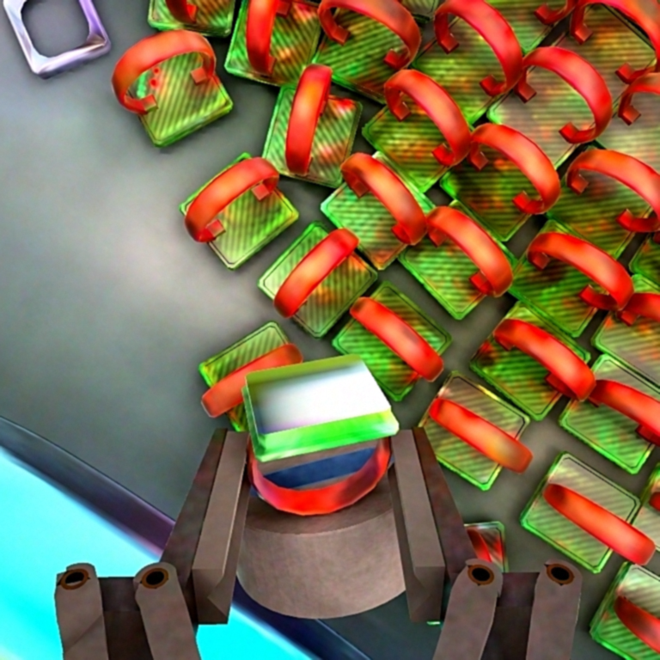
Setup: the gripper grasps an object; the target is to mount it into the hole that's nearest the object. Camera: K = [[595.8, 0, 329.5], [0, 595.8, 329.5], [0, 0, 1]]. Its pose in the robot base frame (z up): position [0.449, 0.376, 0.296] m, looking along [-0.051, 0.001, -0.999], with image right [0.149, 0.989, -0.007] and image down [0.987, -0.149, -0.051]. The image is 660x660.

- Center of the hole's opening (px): [321, 470]
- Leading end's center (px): [324, 504]
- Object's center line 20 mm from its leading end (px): [320, 459]
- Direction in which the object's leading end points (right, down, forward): [0.07, 0.90, 0.44]
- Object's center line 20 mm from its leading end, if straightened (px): [316, 454]
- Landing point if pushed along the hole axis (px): [325, 507]
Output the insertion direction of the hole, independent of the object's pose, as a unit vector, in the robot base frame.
[0.94, 0.00, -0.34]
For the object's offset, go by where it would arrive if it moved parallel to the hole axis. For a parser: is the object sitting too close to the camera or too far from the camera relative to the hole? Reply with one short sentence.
It is too close to the camera.
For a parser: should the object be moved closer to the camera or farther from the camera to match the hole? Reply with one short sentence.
It should be moved farther from the camera.
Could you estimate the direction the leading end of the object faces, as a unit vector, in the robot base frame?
[0.87, -0.06, -0.48]
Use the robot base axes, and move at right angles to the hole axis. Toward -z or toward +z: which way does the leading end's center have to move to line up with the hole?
-z
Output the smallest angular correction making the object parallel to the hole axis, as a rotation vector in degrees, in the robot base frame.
[1, -9, 3]
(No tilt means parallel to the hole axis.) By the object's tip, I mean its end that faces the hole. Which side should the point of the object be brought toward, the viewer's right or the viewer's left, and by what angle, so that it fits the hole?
The viewer's right, 3°
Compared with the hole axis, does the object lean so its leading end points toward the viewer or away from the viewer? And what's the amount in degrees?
9° away
